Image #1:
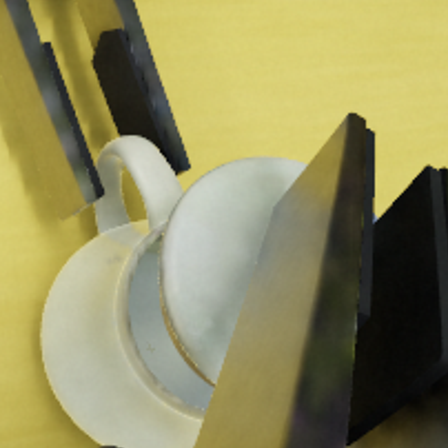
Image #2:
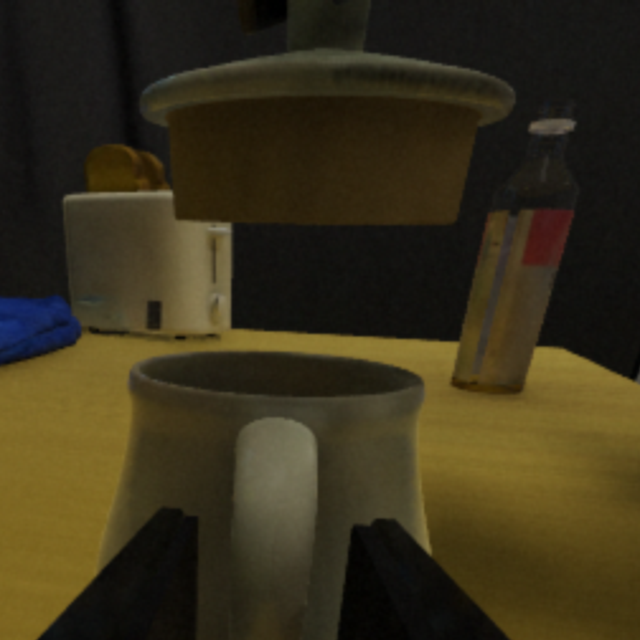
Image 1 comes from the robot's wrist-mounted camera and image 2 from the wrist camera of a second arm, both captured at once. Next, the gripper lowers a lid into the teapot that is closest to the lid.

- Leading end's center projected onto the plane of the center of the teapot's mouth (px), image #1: (217, 321)

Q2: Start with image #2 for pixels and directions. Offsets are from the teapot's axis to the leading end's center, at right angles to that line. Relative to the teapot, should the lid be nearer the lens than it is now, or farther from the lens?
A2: Nearer

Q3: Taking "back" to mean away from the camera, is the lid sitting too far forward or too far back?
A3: too far back
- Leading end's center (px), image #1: (261, 300)
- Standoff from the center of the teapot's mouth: 26.5 mm
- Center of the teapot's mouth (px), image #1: (230, 311)
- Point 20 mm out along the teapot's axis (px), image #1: (263, 295)
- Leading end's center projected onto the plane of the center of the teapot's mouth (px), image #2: (299, 370)
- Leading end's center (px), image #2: (312, 221)

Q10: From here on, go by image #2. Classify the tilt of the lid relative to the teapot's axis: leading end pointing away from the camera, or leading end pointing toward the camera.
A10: Away

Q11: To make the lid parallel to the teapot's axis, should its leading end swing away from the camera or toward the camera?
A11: Toward
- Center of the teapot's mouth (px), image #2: (275, 369)

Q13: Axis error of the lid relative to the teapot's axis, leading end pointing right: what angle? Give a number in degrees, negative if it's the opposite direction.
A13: +1
